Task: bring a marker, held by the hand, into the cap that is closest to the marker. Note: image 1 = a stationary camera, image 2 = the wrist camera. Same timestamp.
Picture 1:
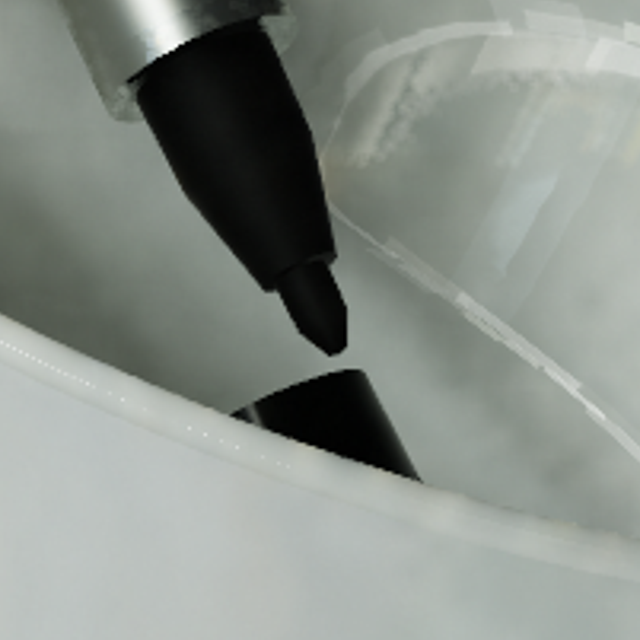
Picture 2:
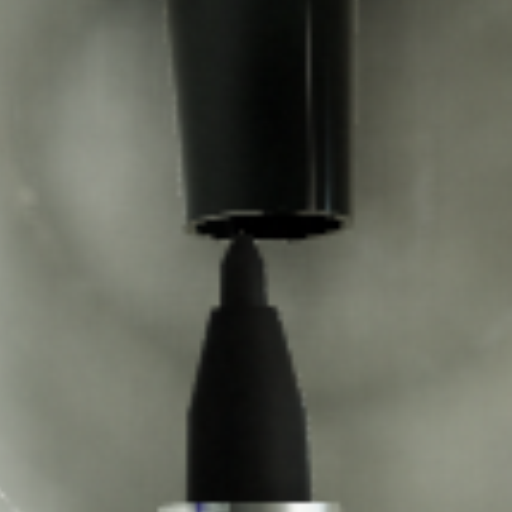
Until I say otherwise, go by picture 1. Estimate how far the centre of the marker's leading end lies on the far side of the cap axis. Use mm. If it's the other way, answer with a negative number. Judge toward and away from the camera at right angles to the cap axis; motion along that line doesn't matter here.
-1.9

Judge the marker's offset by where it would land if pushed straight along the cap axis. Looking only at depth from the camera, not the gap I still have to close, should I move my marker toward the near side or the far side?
Toward the far side.

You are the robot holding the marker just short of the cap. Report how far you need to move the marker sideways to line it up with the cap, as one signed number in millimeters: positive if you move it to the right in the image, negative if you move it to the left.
-6.5 mm

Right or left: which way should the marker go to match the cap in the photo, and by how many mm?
Left, 6.5 mm
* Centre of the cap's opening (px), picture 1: (270, 418)
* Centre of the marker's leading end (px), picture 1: (339, 354)
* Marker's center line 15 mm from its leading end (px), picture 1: (253, 174)
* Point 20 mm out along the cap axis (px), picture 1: (158, 178)
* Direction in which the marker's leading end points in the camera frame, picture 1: [0.42, 0.89, -0.16]
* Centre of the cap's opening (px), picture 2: (268, 226)
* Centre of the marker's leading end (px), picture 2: (242, 232)
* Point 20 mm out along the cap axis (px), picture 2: (275, 447)
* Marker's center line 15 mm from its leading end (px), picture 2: (246, 404)
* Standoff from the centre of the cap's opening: 1.7 mm
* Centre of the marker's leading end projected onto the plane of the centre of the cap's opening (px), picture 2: (241, 213)
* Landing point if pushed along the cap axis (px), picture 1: (349, 375)

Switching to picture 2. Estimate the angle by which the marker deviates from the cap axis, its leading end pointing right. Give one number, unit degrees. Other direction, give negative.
0
